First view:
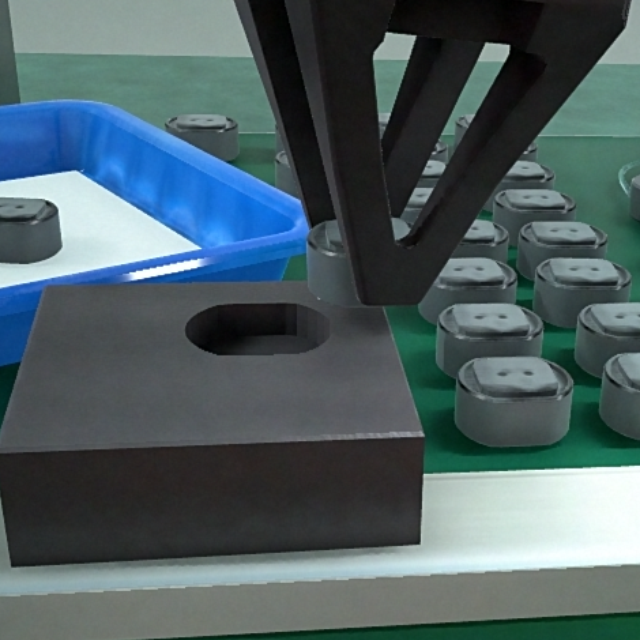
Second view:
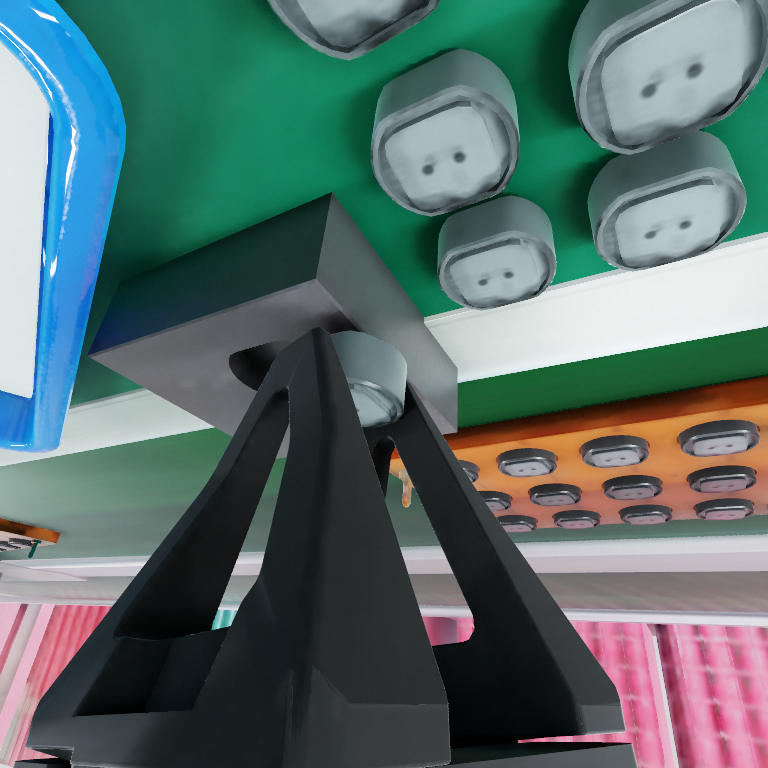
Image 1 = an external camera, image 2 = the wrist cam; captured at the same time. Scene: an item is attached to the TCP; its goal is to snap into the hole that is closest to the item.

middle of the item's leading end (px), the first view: (368, 288)
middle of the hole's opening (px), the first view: (259, 328)
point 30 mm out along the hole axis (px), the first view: (254, 197)
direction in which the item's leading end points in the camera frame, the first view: [-0.03, 0.86, 0.51]
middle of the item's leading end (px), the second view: (349, 360)
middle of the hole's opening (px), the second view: (288, 373)
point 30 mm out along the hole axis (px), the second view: (268, 476)
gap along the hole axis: 6.0 mm
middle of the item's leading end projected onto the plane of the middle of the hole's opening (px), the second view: (352, 340)
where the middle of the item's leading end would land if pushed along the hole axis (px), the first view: (368, 312)
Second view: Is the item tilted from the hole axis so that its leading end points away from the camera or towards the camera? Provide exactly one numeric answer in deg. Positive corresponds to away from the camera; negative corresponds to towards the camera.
-1
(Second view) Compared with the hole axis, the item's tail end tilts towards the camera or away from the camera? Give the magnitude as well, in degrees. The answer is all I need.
away, 1°
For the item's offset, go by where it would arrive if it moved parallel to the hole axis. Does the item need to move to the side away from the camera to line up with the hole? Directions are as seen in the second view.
Yes
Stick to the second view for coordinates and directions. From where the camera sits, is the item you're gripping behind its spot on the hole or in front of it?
In front
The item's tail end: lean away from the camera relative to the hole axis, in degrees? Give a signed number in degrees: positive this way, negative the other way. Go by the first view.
-1
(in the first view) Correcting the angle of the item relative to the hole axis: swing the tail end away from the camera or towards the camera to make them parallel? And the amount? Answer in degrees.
away, 1°
